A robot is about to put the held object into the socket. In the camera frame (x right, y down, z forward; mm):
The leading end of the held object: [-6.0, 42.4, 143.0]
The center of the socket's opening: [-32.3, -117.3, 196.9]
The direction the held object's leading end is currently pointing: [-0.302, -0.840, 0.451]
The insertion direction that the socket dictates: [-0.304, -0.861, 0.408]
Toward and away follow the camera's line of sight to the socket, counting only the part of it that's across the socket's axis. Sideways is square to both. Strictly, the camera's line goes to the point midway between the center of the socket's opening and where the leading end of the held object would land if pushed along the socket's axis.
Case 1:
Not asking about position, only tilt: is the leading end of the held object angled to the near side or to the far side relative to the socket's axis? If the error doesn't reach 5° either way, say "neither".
neither
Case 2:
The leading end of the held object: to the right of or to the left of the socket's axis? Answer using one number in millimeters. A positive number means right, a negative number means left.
-27.7
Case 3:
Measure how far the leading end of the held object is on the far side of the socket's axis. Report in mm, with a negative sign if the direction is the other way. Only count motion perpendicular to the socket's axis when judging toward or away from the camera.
16.9
